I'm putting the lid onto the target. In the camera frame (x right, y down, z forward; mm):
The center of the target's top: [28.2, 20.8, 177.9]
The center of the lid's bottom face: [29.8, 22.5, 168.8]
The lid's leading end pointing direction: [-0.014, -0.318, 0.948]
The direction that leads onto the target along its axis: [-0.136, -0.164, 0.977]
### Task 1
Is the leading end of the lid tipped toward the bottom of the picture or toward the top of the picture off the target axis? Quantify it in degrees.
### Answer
Up, 9.0°

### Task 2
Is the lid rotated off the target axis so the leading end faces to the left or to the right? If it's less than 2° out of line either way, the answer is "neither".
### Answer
Right

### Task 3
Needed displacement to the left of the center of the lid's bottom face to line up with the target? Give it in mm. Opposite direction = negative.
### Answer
+0.3

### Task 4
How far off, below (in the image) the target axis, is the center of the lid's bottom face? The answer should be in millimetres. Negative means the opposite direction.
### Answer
+0.2
